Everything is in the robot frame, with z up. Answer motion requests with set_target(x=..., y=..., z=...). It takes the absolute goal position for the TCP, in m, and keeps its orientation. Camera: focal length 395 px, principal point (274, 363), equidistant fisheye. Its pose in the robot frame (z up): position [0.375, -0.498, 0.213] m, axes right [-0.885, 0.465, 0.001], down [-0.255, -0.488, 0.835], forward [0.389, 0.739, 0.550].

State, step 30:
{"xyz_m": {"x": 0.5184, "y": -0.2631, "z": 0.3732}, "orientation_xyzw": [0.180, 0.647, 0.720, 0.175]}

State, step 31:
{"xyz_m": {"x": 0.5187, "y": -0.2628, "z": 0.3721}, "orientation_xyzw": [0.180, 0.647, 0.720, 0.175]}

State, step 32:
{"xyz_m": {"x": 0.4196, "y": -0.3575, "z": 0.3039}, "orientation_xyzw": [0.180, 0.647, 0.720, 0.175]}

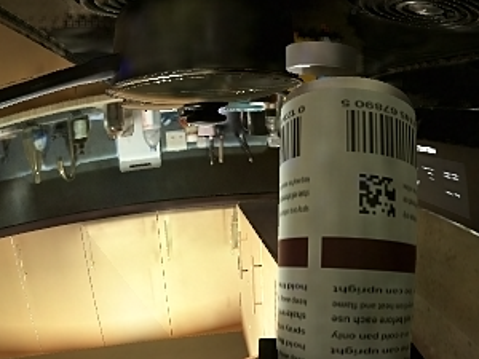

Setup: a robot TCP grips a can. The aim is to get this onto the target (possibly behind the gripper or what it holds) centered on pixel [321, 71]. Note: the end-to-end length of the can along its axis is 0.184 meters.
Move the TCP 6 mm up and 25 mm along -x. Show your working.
Now at {"x": 0.4196, "y": -0.3575, "z": 0.3039}
Move by {"x": -0.0250, "y": 0.0000, "z": 0.0060}
x: 0.4196 - 0.0250 = 0.3946
y: -0.3575 + 0.0000 = -0.3575
z: 0.3039 + 0.0060 = 0.3099
So: set_target(x=0.3946, y=-0.3575, z=0.3099)
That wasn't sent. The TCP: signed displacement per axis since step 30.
{"x": -0.0988, "y": -0.0944, "z": -0.0693}
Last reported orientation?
[0.180, 0.647, 0.720, 0.175]
